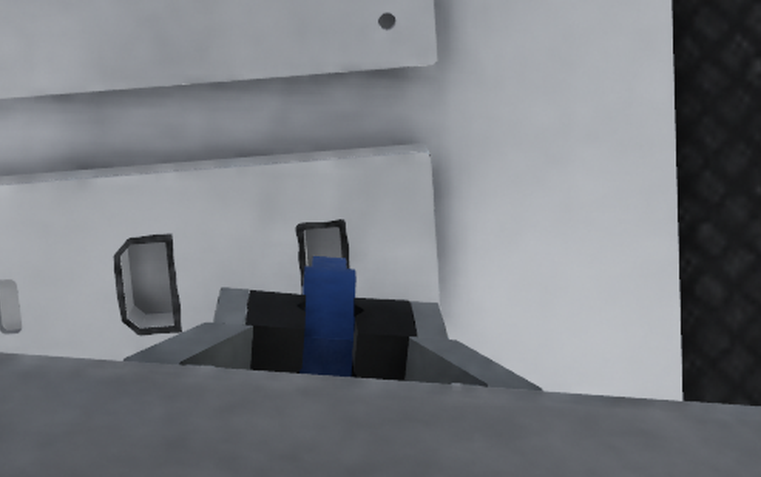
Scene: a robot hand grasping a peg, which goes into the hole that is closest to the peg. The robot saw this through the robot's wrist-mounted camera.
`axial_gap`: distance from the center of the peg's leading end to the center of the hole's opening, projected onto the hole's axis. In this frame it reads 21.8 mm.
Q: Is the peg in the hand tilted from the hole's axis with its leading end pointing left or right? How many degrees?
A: Right, 1°
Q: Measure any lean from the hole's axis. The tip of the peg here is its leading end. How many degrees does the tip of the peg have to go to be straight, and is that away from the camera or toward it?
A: 3°, away from the camera
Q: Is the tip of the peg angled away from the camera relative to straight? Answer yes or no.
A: no
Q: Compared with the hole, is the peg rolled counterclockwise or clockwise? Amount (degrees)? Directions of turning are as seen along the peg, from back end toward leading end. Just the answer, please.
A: Clockwise, 8°
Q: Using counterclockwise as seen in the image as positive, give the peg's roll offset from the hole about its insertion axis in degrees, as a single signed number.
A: -8
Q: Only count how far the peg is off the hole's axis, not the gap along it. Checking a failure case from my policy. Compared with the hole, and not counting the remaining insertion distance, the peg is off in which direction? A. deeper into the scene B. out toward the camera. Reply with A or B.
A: B
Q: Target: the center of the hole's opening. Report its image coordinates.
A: [325, 273]
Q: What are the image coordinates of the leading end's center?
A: [326, 302]
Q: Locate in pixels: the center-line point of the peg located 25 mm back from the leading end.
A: [325, 364]
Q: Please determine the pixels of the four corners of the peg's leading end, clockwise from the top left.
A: [312, 255], [346, 257], [339, 348], [306, 346]
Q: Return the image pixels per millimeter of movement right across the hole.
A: 4.8
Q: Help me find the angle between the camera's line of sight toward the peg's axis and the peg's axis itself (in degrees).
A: 23°
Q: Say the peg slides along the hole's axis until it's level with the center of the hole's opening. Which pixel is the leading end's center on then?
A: [325, 265]
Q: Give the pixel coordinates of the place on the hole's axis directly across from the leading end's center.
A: [325, 310]
